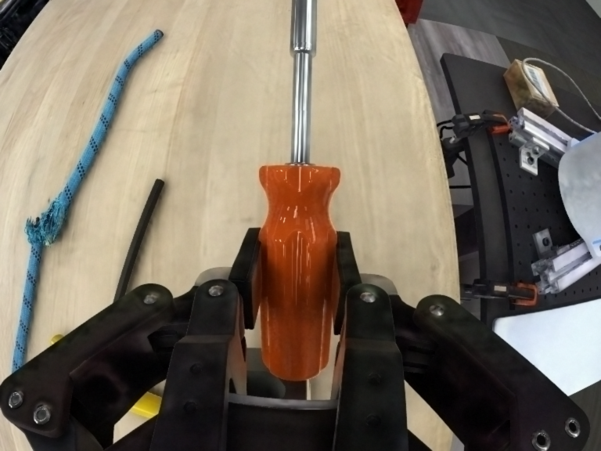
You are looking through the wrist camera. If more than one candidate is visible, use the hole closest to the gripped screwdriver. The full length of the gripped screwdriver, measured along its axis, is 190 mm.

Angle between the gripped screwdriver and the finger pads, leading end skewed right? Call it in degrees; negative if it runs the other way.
0
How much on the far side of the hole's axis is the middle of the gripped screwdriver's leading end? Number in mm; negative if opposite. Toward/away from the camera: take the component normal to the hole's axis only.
+7.5
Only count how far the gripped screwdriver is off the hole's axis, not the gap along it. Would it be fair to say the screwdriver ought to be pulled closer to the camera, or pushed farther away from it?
pulled
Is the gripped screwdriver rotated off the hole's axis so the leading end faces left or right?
left
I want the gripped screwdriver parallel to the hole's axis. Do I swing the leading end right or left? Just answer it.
right
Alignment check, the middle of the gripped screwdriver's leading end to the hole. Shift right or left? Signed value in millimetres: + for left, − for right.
+21.2
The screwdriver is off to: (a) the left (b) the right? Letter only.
b
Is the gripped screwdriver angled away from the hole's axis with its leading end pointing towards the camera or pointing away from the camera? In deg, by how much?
away, 2°
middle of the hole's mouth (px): (250, 390)
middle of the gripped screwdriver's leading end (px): (295, 364)
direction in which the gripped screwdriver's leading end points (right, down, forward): [-0.02, 0.98, 0.19]
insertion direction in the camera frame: [0.05, 0.98, 0.17]
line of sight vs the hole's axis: 48°
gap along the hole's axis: 6.6 mm
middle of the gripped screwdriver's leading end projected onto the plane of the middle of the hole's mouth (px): (296, 375)
